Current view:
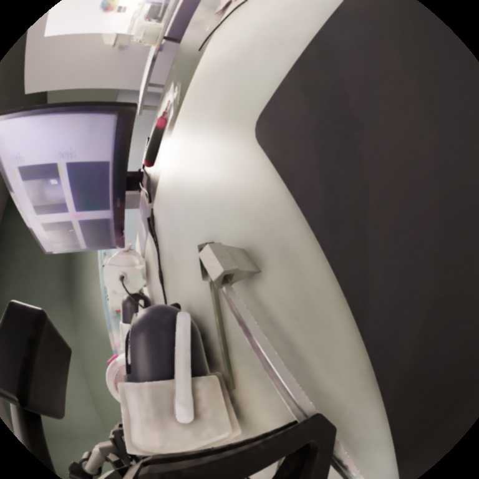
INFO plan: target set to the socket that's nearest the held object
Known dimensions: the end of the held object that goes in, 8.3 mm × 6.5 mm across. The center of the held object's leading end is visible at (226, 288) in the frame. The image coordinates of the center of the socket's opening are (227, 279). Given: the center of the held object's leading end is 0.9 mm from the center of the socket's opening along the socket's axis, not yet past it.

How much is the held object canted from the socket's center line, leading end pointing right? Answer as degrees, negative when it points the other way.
+1
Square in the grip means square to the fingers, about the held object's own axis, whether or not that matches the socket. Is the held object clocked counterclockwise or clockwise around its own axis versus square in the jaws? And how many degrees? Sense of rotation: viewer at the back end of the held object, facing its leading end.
Unclear from this view: probably between 14 deg clockwise and 20 deg counterclockwise. I'd look again from closer, or from another side.
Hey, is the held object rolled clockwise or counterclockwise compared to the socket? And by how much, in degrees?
Can't tell exactly from this view: probably between 0 deg and 34 deg counterclockwise. A closer look or another angle would help.
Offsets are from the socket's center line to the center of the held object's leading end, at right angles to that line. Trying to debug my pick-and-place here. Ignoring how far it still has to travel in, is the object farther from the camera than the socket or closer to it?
Farther
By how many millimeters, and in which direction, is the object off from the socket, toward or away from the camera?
7 mm away from the camera
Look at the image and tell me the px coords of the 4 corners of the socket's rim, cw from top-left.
(224, 274), (234, 272), (230, 282), (220, 285)
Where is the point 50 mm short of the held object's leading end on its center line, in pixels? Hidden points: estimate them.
(266, 356)
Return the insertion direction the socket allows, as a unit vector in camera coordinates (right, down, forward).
[-0.48, -0.61, 0.63]
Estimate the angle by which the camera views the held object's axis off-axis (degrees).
59 deg
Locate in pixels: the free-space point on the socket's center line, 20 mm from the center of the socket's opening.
(243, 304)
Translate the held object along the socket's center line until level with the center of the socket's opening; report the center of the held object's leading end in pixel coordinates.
(225, 286)
